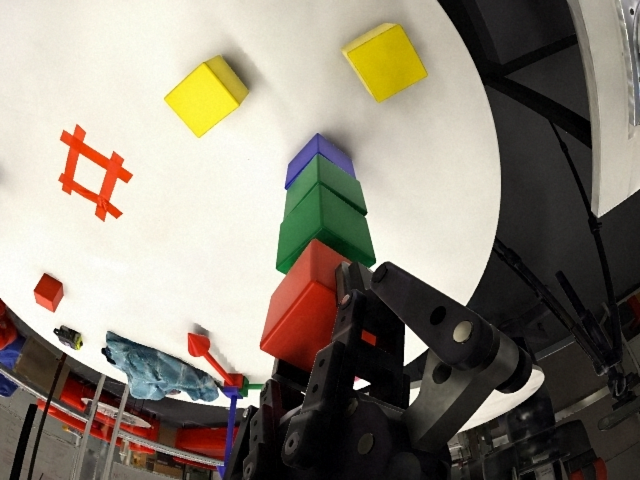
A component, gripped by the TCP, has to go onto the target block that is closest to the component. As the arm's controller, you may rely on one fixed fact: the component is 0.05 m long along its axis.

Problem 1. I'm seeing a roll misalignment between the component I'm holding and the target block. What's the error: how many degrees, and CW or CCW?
6° CCW

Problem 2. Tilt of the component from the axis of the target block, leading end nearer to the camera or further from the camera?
Further

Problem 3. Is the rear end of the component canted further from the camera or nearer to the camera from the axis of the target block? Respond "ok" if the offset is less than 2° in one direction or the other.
Nearer

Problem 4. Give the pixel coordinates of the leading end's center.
x=324, y=288

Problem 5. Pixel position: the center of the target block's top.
x=326, y=266

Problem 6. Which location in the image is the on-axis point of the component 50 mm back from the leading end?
x=325, y=341

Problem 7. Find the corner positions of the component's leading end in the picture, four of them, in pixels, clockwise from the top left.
x=313, y=236, x=379, y=279, x=332, y=331, x=269, y=296

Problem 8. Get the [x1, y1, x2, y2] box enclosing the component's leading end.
[269, 236, 379, 331]

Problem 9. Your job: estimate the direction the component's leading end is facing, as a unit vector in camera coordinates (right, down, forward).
[-0.01, -0.37, 0.93]

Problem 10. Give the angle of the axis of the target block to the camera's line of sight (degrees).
46°

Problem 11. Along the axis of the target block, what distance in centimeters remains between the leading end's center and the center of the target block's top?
1.9 cm

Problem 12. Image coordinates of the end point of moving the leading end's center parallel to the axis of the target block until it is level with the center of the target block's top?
x=323, y=266

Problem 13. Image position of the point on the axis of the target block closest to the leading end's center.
x=327, y=288

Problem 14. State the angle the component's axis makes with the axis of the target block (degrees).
20°
